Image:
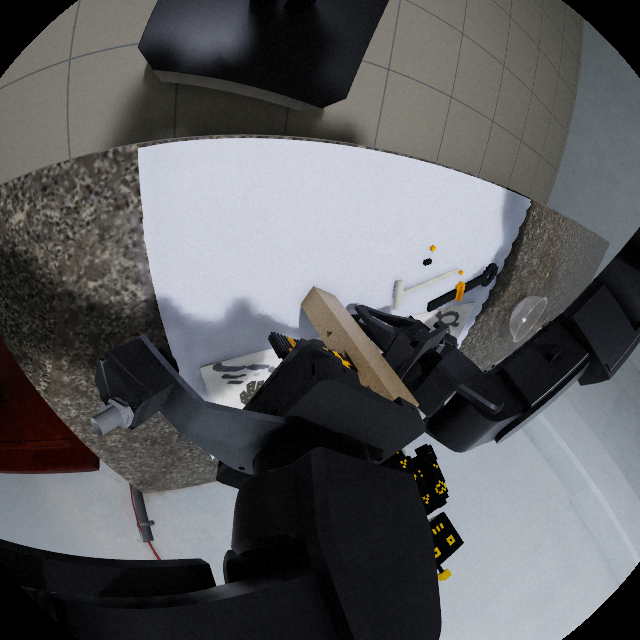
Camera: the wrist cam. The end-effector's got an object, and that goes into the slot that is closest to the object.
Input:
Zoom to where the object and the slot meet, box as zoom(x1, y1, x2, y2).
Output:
zoom(260, 310, 370, 420)
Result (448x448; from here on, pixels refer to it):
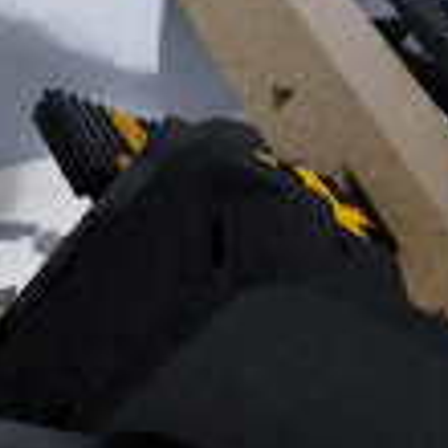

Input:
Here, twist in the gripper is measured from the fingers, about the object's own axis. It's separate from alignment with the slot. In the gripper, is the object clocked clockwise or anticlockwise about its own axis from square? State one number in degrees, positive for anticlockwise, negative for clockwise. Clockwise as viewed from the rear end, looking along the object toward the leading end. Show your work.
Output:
Across its leading end, its midline runs from (342, 233) to (360, 209)
Square in the fingers, that would run from (341, 232) to (362, 211)
So it's rolled about 10° anticlockwise
=> 10

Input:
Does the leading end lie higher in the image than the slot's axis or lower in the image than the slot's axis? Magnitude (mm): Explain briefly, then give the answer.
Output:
Leading end at (351, 221), slot at (361, 220)
Gap along the axis ≈ 2.9 mm
Pushed straight in, it lands at (360, 223)
Its miss has a component of 3.2 px toward the bottom of the picture
Scale that way ≈ 4.62 px/mm
Offset = 3.2 / 4.62 = 0.7 mm
=> 0.7 mm lower

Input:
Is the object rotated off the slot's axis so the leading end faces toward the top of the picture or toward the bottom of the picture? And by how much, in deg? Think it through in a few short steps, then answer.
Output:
Leading end at (351, 221)
50 mm back along its center line: (178, 172)
If it were straight, that would be at (173, 184)
The difference has a component of 12.3 px toward the top of the picture
At about 5.42 px/mm, that's 12.3 / 5.42 = 2.3 mm
Its rear end leans asin(2.3 / 50) = 3° that way, so its leading end points toward the bottom of the picture
=> 3° down

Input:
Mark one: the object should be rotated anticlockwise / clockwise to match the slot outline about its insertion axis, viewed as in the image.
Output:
clockwise

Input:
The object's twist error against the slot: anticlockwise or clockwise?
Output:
The twist error is anticlockwise.
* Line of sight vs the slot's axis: 41°
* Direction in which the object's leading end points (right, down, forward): [0.70, 0.29, 0.65]
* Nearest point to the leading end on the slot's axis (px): (352, 218)
